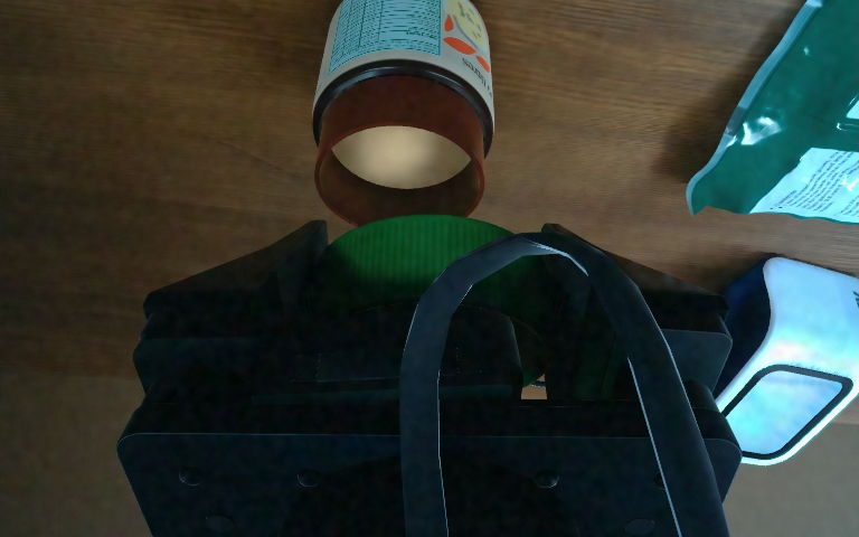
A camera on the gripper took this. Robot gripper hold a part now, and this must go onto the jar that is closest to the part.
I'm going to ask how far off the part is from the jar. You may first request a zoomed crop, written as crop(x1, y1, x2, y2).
crop(110, 20, 560, 470)
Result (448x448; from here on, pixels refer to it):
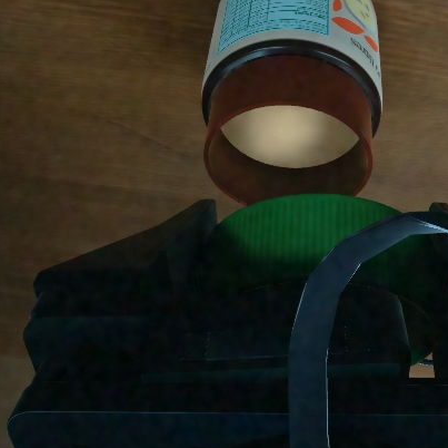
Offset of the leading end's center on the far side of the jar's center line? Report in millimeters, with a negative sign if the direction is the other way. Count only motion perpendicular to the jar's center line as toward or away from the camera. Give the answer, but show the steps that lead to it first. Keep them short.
Leading end at (319, 264), jar at (288, 164)
Gap along the axis ≈ 47.6 mm
Pushed straight on, it lands at (322, 144)
Its miss has a component of 21.5 px closer to the camera
Scale that way ≈ 1.99 px/mm
Offset = 21.5 / 1.99 = 10.8 mm
=> -10.8
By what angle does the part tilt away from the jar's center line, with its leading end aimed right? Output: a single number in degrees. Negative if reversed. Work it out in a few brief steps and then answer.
Leading end at (319, 264)
10 mm back along its center line: (319, 294)
If it were straight, that would be at (318, 293)
The difference has a component of 0.3 px right
At about 3.5 px/mm, that's 0.3 / 3.5 = 0.1 mm
Its rear end leans asin(0.1 / 10) = 1° that way, so its leading end points left
=> -1
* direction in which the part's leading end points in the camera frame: [0.02, -0.84, 0.55]
